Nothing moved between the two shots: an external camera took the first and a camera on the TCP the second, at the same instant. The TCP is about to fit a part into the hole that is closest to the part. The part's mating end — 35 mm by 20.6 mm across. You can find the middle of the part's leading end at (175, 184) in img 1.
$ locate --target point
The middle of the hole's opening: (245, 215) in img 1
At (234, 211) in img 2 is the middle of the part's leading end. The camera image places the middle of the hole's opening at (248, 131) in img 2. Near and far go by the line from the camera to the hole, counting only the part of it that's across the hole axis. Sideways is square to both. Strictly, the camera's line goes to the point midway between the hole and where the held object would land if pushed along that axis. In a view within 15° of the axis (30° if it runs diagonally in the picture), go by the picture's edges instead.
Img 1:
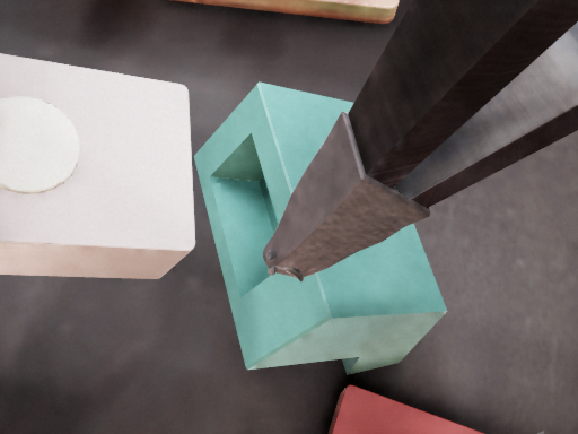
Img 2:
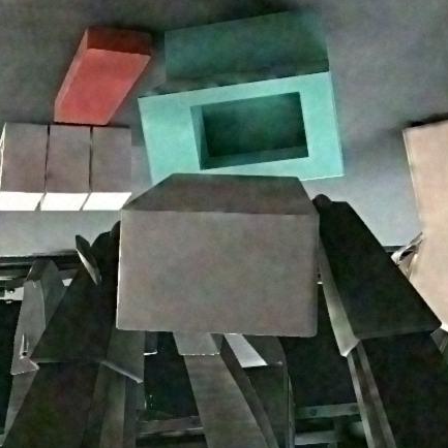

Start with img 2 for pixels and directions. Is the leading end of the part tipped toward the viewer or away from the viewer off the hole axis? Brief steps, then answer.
Leading end at (234, 211)
50 mm back along its center line: (223, 250)
If it were straight, that would be at (200, 294)
The difference has a component of 47.8 px toward the viewer
At about 4.68 px/mm, that's 47.8 / 4.68 = 10.2 mm
Its rear end leans asin(10.2 / 50) = 12° that way, so its leading end points away from the viewer
Final answer: Away

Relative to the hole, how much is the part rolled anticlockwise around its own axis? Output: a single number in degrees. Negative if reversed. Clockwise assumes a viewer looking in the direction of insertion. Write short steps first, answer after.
Across its leading end, its midline runs from (172, 209) to (297, 213)
Matched to the hole, that would run from (172, 220) to (296, 203)
So it's rolled about 10° clockwise
Final answer: -10

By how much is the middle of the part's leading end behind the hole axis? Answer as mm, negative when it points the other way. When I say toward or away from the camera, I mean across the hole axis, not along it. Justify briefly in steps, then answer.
Img 2: leading end at (234, 211), hole at (248, 131)
Img 1: leading end at (175, 184), hole at (245, 215)
Let g be the gap along the axis, d the offset away from img 2's camera, and s the offset to the right in img 2
s ≈ 6.1 mm
In img 2 it looks 21.6 mm out along the axis: 0.24 g + 0.97 d - 0.06 s = 21.6
In img 1 it looks 14.8 mm out along the axis: 0.82 g - 0.57 d - 0.02 s = 14.8
Solving: g = 29.0 mm, d = 15.5 mm
Final answer: +15.5

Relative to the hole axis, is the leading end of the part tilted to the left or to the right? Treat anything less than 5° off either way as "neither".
neither

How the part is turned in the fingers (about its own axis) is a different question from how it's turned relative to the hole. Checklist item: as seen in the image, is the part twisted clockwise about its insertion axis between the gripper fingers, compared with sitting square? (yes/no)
Yes

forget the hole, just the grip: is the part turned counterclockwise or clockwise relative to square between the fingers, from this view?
clockwise

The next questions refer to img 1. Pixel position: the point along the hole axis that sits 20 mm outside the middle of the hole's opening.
(175, 211)

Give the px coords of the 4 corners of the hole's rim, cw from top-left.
(251, 132), (288, 261), (240, 298), (209, 176)

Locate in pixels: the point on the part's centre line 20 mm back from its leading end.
(75, 174)

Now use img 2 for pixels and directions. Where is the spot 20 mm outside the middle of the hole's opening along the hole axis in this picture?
(241, 145)

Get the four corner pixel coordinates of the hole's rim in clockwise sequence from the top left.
(189, 106), (299, 91), (309, 157), (200, 170)

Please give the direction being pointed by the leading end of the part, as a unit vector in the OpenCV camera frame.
[0.02, 0.08, 1.00]

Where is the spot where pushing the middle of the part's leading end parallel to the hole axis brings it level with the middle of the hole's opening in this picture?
(246, 181)

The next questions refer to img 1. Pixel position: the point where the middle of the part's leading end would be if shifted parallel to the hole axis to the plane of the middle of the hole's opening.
(286, 194)

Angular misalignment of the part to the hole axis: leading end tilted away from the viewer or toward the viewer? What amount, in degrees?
12° toward
